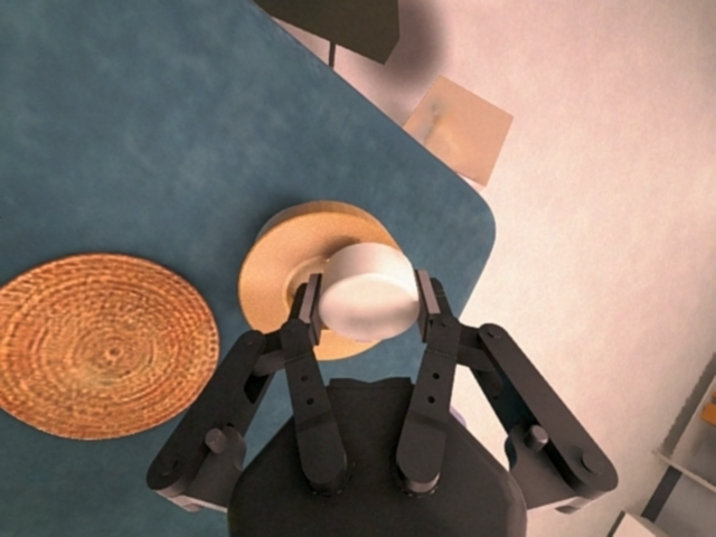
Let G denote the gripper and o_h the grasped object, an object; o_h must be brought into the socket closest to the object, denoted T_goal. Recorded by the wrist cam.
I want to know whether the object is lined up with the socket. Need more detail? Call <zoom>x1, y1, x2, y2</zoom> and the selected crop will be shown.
<zoom>230, 140, 490, 400</zoom>
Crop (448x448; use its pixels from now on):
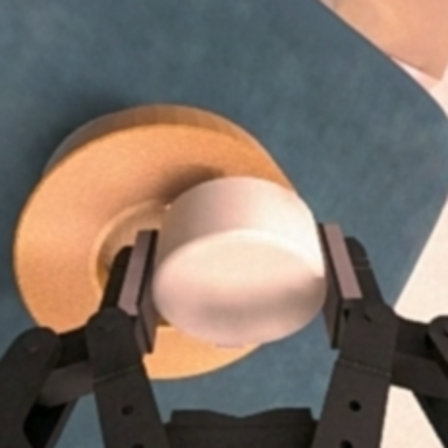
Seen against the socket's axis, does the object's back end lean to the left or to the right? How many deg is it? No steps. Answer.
left, 10°
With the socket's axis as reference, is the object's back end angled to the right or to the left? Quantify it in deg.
left, 10°
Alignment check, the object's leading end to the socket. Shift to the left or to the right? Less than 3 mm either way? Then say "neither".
left
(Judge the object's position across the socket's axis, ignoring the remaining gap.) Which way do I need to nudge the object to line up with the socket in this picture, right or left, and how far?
Left, 27 mm
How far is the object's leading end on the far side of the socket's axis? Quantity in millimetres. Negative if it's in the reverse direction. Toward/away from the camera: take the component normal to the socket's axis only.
-16
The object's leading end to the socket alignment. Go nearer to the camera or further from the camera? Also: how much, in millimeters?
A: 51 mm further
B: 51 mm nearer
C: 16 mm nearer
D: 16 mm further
D
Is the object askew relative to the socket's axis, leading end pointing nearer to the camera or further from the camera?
nearer
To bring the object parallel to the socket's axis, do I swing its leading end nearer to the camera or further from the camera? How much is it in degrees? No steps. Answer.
further, 15°
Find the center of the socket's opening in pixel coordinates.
[169, 269]
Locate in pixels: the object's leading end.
[237, 238]
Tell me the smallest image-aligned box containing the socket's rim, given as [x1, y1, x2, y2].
[96, 205, 238, 326]
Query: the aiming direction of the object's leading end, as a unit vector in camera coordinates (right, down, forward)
[0.01, -0.67, 0.75]
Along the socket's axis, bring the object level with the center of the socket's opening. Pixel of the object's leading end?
[230, 220]
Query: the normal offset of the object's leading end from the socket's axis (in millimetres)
31 mm
